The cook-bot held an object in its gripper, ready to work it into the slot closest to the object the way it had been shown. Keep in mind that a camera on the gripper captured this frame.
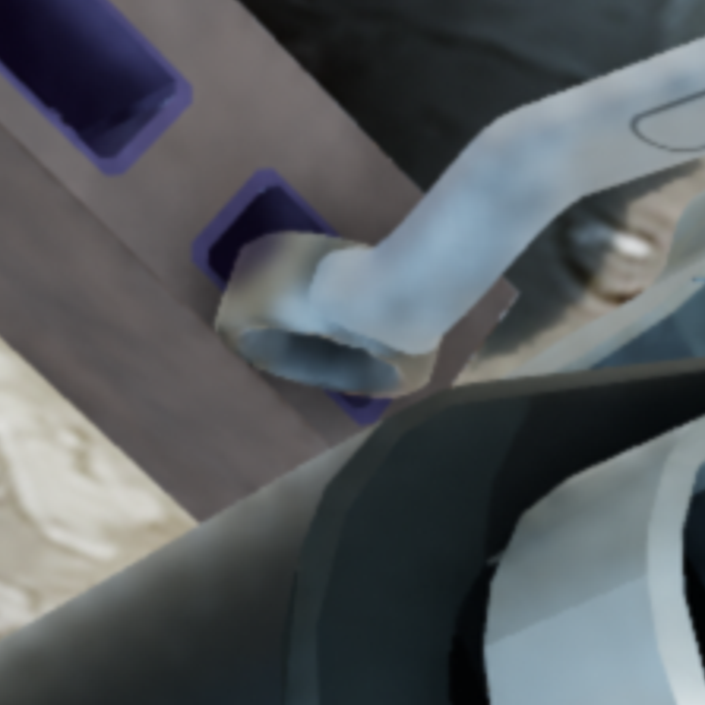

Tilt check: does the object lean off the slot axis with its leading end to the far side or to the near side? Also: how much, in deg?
near side, 0.3 degrees
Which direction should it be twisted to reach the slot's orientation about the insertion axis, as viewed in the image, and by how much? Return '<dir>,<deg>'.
clockwise,21.8
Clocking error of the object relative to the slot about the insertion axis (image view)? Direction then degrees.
CCW 21.8 deg
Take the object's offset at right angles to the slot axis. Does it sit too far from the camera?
No.
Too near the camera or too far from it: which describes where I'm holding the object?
Too near the camera.
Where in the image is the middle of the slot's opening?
(316, 296)
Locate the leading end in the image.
(283, 331)
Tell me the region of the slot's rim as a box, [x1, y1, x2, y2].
[200, 177, 424, 416]
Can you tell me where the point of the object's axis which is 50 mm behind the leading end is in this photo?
(505, 263)
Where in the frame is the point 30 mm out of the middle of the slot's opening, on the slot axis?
(440, 255)
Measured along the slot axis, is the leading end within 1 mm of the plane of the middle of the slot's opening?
yes
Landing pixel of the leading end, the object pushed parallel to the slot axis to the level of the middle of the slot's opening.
(281, 332)
